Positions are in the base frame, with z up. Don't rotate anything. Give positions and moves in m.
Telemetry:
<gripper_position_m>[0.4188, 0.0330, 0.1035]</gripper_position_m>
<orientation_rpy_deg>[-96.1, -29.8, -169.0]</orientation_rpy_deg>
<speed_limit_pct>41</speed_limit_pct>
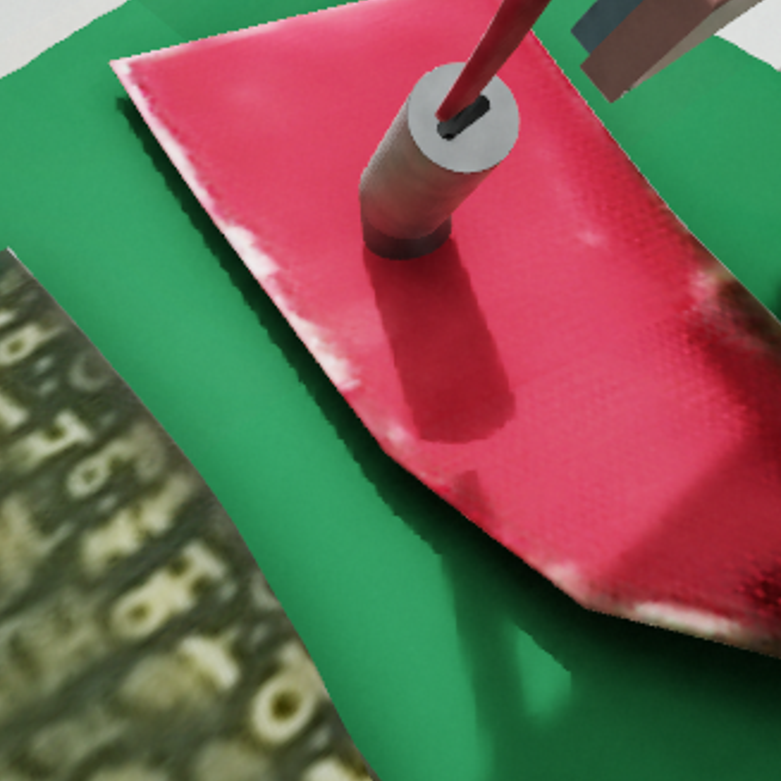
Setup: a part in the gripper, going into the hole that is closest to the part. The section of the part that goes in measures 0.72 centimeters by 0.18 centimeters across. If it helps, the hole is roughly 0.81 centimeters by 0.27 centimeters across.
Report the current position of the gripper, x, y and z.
[0.4188, 0.0330, 0.1035]
